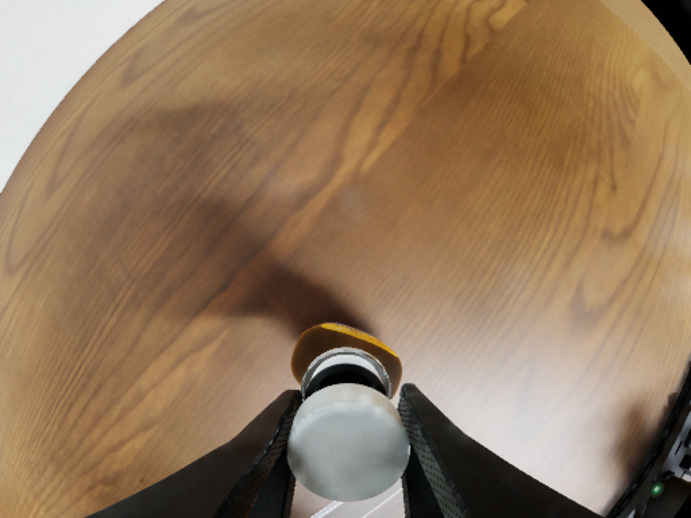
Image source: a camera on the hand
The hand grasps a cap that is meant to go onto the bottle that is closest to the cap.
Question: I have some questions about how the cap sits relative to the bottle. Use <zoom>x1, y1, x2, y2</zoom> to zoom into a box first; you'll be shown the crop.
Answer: <zoom>270, 298, 490, 518</zoom>
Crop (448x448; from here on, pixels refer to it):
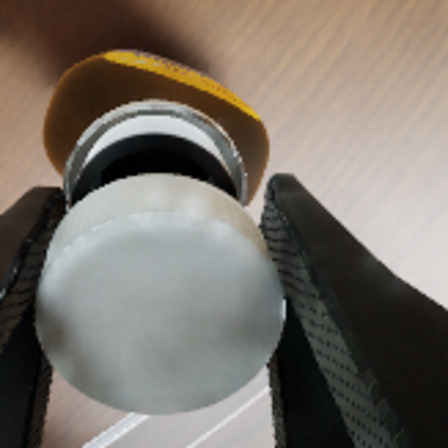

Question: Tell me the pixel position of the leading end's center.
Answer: (157, 276)

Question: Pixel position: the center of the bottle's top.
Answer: (154, 214)

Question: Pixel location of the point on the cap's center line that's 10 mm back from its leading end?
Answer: (159, 310)

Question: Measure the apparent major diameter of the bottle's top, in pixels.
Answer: 172 px

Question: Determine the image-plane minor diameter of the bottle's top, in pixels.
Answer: 157 px

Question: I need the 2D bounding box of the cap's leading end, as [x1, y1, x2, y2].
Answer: [46, 173, 269, 365]

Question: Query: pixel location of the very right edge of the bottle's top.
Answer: (241, 214)

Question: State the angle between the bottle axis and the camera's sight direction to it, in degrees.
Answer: 17°

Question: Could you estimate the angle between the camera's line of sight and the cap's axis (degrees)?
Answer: 26°

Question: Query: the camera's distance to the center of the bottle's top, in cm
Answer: 9.7 cm

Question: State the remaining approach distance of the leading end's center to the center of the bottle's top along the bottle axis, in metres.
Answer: 0.0065 m

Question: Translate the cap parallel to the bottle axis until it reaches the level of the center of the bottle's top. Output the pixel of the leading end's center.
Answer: (158, 259)

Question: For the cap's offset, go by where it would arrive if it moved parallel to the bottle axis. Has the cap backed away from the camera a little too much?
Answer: Yes

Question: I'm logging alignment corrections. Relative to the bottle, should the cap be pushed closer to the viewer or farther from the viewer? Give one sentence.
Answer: It should be pushed closer to the viewer.

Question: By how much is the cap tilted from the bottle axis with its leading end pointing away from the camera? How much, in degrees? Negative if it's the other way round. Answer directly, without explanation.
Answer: -4

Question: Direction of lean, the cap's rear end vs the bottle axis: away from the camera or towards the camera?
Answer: away
